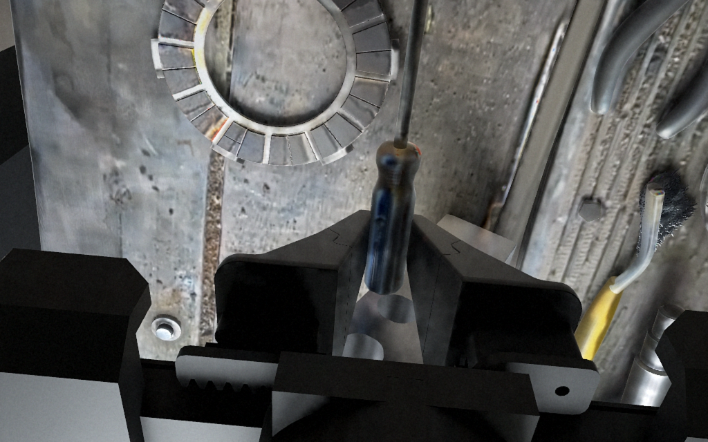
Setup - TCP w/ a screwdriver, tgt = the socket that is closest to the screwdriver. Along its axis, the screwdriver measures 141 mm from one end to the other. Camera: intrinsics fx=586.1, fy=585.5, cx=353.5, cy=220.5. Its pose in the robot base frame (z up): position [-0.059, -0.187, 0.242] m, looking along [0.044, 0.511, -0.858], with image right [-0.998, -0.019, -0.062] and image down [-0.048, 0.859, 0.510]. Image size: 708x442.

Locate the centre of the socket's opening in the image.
(397, 308)
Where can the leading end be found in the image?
(382, 287)
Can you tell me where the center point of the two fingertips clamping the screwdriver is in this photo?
(391, 221)
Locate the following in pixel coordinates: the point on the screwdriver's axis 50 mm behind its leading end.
(398, 165)
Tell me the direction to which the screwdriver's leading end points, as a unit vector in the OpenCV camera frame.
[-0.08, 0.85, 0.52]
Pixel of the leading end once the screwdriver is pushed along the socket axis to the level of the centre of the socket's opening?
(380, 293)
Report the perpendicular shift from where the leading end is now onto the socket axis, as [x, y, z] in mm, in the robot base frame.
[-6.3, 1.0, 6.9]
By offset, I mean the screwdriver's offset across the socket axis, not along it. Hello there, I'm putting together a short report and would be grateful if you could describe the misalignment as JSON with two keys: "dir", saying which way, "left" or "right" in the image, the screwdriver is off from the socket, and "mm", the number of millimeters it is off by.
{"dir": "left", "mm": 7.4}
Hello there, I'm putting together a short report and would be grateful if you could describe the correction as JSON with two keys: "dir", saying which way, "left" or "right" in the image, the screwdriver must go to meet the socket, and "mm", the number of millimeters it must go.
{"dir": "right", "mm": 7.4}
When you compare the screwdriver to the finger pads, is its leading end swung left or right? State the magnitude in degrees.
0°
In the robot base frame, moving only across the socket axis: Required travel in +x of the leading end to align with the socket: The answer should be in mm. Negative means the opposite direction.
-6.3
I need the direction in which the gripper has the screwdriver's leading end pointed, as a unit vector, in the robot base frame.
[0.06, 1.00, -0.01]
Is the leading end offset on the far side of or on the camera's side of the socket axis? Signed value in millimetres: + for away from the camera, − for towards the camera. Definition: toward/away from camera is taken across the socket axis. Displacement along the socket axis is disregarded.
+5.8
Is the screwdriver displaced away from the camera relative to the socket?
Yes
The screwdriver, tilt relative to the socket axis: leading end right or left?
right
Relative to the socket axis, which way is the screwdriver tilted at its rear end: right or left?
left
